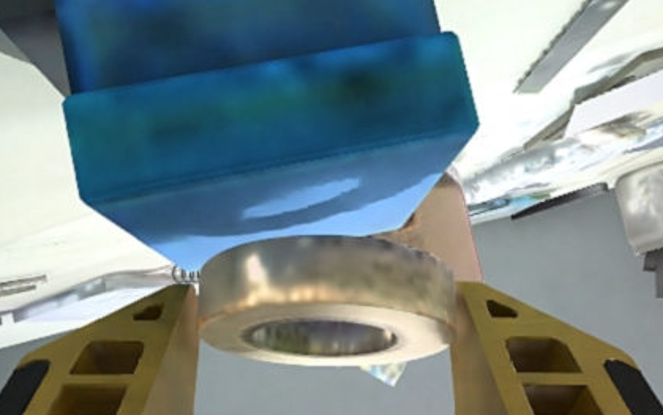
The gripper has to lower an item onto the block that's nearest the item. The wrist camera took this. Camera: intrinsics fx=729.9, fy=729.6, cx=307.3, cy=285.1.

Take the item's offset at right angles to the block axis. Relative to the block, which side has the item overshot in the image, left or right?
Right

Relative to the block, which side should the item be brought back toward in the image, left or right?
Left

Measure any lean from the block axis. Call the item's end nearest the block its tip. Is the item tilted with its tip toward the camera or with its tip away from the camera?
It's tilted 13° with its tip away from the camera.

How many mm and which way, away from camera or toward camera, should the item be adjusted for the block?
9.8 mm away from the camera.

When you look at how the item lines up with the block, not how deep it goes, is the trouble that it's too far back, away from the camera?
No

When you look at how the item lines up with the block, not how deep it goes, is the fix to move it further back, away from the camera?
Yes

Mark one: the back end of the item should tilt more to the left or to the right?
right

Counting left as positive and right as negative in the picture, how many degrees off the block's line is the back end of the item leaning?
13°
